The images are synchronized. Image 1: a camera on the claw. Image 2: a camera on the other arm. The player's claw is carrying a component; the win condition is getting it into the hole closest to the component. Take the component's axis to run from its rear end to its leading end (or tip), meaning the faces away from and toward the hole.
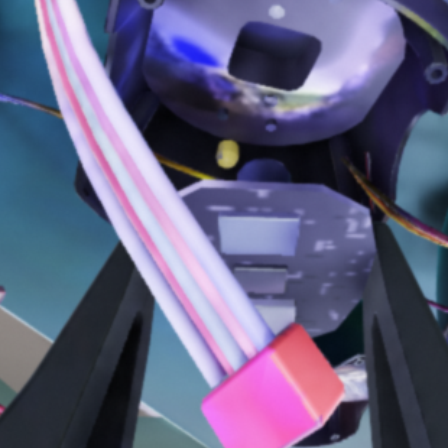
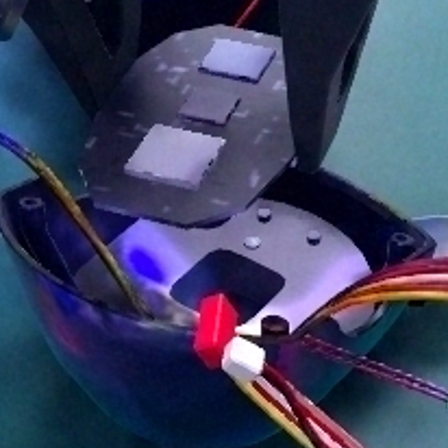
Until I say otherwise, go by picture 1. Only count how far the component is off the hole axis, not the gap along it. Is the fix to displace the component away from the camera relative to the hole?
No
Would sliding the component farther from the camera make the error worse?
Yes
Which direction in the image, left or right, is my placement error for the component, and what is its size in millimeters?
Left, 0.7 mm
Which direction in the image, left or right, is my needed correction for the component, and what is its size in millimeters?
Right, 0.7 mm
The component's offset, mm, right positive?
-0.7 mm
